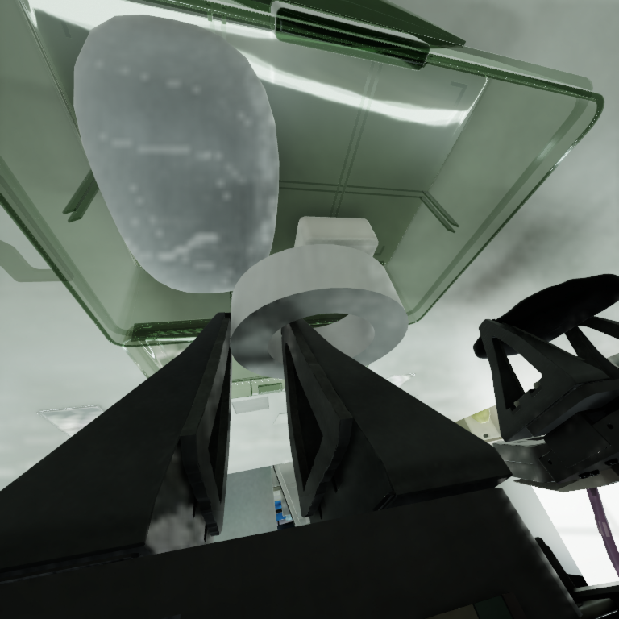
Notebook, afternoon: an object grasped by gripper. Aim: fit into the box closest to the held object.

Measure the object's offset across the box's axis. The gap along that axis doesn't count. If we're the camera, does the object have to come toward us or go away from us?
toward us

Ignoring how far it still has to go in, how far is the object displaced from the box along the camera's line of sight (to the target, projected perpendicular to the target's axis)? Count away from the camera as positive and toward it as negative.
+24.2 mm

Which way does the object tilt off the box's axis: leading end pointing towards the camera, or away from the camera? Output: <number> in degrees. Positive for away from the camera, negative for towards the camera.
4

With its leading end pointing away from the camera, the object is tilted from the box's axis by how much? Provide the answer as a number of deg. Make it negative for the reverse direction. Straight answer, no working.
4

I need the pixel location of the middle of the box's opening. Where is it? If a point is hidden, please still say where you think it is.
(306, 253)

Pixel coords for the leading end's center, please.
(313, 302)

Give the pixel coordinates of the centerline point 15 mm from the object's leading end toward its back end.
(319, 331)

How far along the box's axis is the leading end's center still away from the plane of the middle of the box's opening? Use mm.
5.2 mm

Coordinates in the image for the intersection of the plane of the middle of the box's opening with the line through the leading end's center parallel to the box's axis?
(311, 293)

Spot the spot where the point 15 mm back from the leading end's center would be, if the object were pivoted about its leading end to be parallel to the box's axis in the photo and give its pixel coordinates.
(321, 332)
